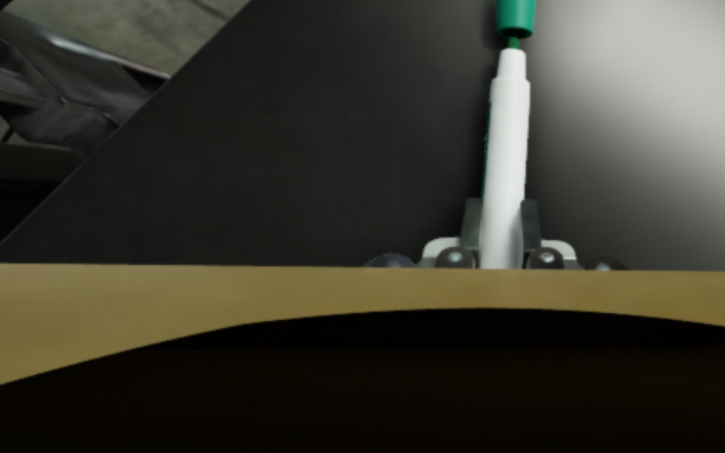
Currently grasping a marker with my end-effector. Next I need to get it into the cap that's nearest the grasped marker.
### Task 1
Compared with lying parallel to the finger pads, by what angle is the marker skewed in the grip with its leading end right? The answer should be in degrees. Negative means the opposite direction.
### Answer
1

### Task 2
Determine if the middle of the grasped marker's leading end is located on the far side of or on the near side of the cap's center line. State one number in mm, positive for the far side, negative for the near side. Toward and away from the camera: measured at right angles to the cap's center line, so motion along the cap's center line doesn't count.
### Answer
0

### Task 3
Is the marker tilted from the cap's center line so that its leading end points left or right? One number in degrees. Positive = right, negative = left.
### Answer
1

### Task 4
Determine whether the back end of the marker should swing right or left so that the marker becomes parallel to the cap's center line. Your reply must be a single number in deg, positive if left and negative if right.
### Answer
-1

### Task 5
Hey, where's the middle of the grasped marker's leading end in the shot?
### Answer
[513, 38]

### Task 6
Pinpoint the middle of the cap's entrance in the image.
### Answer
[514, 33]

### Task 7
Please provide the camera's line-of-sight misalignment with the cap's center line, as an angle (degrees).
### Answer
70°

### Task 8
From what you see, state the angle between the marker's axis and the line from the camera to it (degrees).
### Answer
69°

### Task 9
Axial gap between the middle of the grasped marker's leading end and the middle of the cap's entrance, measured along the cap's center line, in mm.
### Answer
2 mm

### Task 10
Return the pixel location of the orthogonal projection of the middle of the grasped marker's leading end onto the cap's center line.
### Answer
[514, 38]

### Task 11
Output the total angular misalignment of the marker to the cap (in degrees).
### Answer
1°
